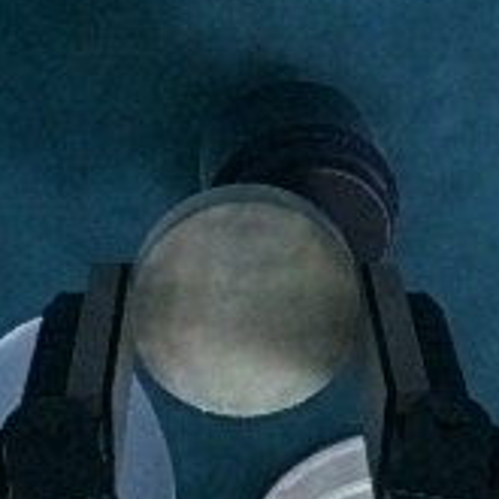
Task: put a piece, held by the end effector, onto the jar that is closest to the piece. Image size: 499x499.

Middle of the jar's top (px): [311, 240]
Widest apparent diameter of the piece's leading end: 225 px
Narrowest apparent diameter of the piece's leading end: 206 px
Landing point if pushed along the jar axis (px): [235, 233]
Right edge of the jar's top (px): [396, 221]
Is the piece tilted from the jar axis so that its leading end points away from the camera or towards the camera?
Away
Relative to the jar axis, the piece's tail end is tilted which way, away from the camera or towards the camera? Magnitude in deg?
Towards, 12°
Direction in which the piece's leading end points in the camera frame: [-0.09, -0.27, 0.96]
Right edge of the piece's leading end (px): [354, 265]
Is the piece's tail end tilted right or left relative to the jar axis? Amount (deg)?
Left, 2°
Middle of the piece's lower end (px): [245, 288]
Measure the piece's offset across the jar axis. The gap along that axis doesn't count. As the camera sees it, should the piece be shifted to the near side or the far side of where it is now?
the far side
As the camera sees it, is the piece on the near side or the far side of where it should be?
the near side
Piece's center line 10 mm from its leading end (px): [246, 311]
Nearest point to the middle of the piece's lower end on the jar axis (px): [326, 295]
